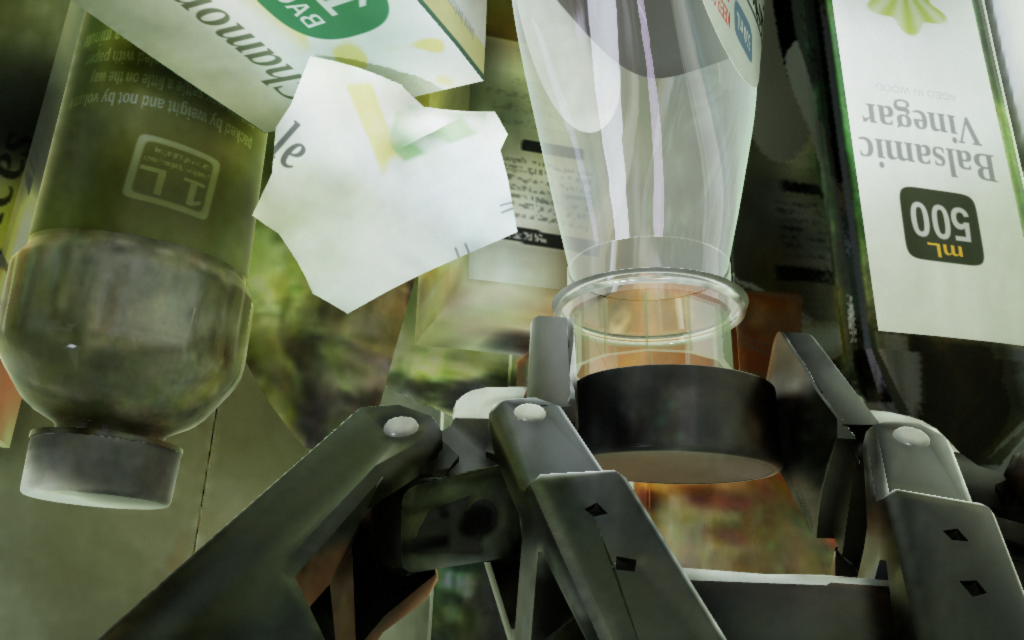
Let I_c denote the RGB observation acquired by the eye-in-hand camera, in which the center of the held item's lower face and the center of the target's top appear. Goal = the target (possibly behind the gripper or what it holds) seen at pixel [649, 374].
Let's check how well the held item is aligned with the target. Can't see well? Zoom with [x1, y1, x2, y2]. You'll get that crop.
[590, 190, 970, 570]
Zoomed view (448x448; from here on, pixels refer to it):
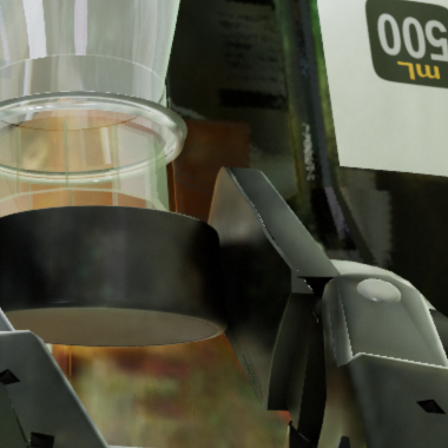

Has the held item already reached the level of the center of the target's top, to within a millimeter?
No

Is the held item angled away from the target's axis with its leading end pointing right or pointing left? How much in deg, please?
Right, 1 degree

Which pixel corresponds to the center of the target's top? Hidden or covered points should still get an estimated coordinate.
(70, 217)

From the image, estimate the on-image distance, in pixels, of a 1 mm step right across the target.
5.8

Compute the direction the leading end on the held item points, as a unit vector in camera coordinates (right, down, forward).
[0.04, -0.95, 0.31]

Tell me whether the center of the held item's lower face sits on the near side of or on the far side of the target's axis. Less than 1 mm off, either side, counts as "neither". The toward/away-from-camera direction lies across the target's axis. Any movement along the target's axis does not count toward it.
Near side

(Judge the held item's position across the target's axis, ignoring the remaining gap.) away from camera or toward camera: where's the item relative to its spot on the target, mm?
toward camera, 10.7 mm

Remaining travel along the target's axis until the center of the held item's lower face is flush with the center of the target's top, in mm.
6.3 mm

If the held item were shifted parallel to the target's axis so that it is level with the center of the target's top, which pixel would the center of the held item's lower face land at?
(94, 198)

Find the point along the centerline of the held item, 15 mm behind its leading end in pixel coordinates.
(97, 328)

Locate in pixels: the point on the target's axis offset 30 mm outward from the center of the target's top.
(74, 392)
